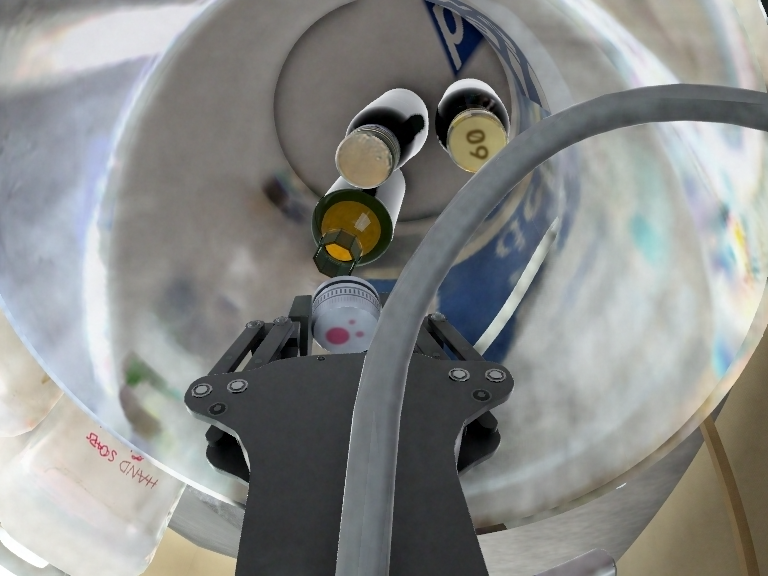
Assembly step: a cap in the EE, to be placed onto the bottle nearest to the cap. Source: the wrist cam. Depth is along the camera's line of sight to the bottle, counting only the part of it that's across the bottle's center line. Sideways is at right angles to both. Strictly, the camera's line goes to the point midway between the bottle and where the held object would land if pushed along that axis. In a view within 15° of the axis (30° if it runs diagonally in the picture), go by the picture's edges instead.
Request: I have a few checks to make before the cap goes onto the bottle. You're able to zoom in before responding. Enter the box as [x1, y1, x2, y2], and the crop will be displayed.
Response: [300, 180, 460, 340]
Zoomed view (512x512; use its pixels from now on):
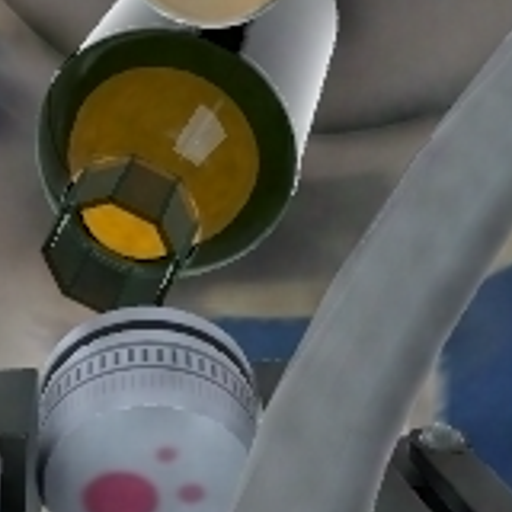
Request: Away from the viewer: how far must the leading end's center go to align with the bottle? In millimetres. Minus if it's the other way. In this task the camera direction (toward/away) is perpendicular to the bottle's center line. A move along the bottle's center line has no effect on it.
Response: 7.4
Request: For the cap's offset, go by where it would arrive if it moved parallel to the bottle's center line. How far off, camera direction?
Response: 7.4 mm too close to the camera.
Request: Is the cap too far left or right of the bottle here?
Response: right
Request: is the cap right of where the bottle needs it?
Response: yes
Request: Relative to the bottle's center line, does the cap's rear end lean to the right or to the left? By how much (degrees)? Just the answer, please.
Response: Right, 14 deg
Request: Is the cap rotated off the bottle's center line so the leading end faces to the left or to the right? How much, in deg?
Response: Left, 14 deg
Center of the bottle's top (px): (110, 260)
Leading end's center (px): (147, 393)
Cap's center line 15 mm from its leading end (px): (148, 468)
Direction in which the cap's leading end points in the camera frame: [-0.09, -0.60, 0.79]
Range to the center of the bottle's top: 19.9 cm
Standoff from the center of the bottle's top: 34.6 mm
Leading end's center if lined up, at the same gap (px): (43, 390)
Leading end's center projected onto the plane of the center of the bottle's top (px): (200, 260)
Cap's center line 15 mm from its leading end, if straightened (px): (118, 465)
